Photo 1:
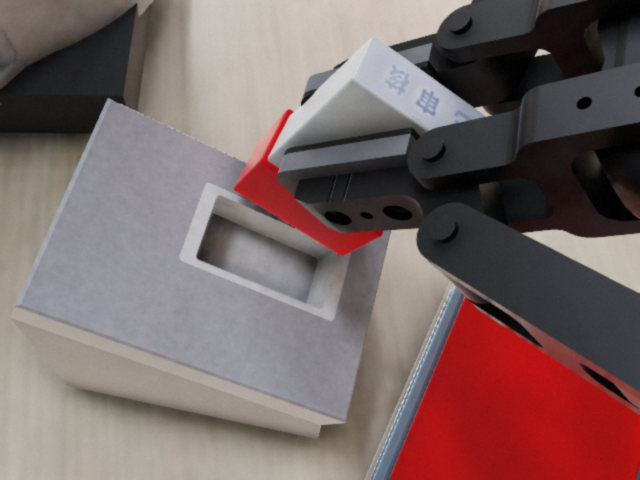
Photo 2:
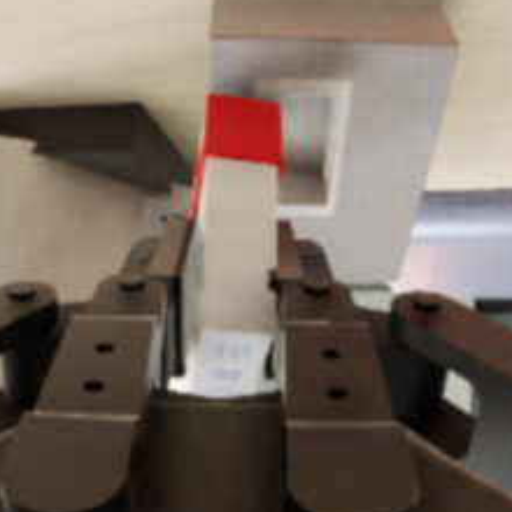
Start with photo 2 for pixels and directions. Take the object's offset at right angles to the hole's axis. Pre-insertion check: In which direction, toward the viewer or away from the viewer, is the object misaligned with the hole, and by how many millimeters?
Toward the viewer, 4 mm
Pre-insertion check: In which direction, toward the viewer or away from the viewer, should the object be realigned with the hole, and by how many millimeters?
Away from the viewer, 4 mm
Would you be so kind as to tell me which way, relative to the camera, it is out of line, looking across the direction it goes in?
Toward the camera
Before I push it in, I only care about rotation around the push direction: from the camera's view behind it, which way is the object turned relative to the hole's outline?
Clockwise
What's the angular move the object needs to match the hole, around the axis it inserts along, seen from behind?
9 degrees counterclockwise
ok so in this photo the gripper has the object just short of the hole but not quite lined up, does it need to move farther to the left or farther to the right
farther to the right
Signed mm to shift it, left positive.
-17 mm
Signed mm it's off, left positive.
17 mm
